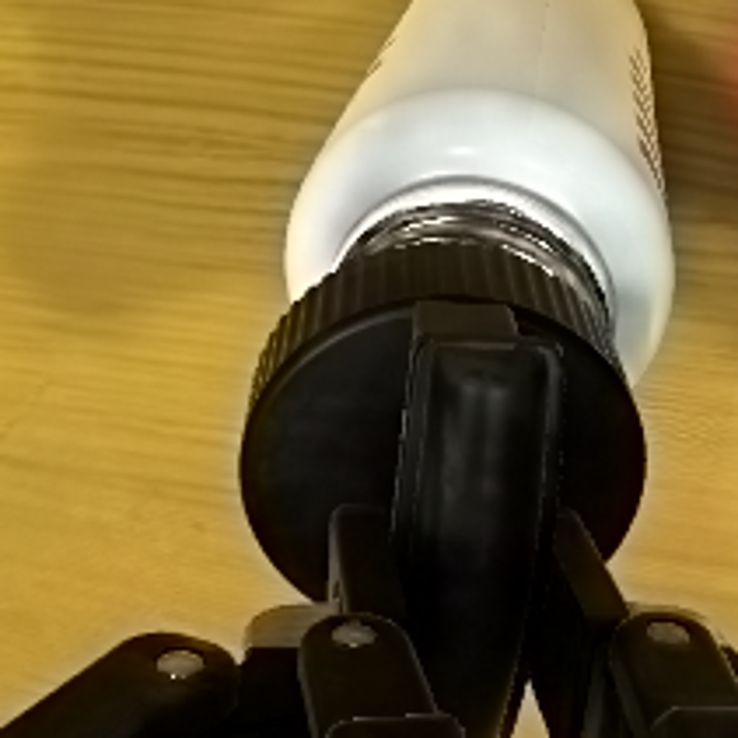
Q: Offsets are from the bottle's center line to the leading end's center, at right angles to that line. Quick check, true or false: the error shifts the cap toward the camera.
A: True

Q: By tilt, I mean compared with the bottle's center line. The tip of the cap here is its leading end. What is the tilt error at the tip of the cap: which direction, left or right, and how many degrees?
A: Left, 10.4°

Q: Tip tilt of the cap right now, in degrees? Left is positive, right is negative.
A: +10.4°

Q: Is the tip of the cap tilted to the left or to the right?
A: The tip is tilted to the left.

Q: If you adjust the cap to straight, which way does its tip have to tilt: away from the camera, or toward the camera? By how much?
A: Toward the camera, 3.9 degrees

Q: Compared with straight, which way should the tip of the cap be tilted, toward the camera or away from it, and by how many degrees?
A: Toward the camera, 3.9°

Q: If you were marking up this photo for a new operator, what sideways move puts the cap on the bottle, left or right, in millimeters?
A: Right, 1.6 mm

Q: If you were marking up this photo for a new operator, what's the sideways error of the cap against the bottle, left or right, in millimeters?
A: Left, 1.6 mm

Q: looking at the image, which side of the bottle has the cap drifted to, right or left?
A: left
